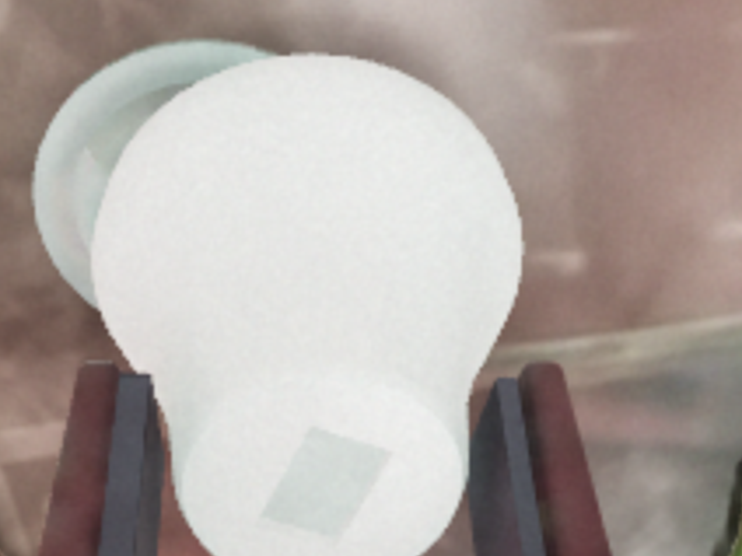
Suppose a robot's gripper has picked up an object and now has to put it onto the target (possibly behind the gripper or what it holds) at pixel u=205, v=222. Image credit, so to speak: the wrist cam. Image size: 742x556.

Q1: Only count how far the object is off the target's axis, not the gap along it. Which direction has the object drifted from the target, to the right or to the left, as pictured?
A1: It has drifted to the right.
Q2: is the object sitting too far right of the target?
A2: yes
